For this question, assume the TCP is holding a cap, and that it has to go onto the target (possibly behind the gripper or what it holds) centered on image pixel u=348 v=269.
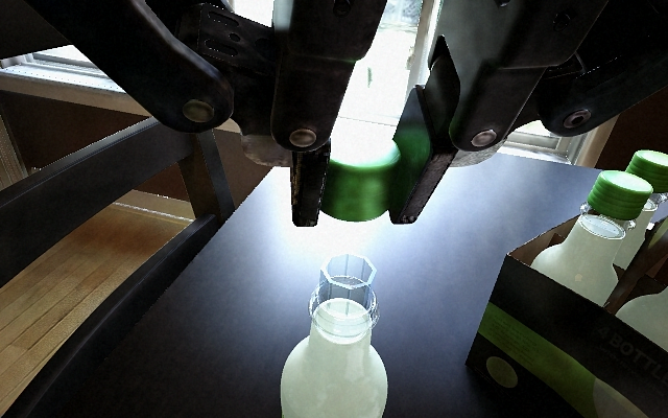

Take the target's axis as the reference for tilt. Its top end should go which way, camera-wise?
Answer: Away from the camera.
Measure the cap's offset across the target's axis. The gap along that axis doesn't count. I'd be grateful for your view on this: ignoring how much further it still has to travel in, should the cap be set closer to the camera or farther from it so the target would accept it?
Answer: farther
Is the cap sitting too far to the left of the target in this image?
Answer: Yes
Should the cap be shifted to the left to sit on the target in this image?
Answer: No
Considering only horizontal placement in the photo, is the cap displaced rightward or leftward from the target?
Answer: It's displaced leftward.
